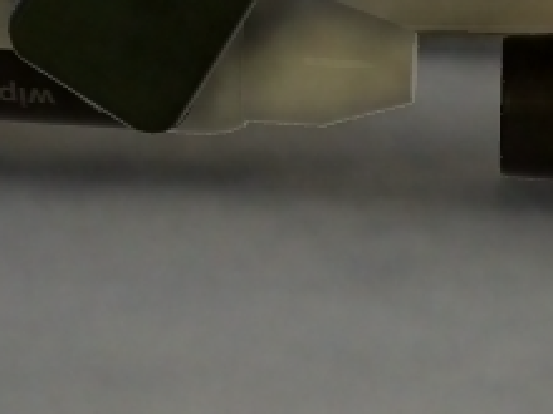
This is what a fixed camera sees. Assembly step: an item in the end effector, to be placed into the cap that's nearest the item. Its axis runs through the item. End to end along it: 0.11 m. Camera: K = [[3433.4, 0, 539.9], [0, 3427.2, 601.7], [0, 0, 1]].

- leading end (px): (414,67)
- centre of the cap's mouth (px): (501,106)
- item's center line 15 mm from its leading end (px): (281,59)
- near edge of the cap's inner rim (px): (502,106)
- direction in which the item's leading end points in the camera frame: [1.00, 0.07, -0.04]
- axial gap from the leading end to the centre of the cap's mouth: 9.7 mm
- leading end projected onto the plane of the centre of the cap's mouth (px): (501,69)
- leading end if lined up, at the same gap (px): (413,104)
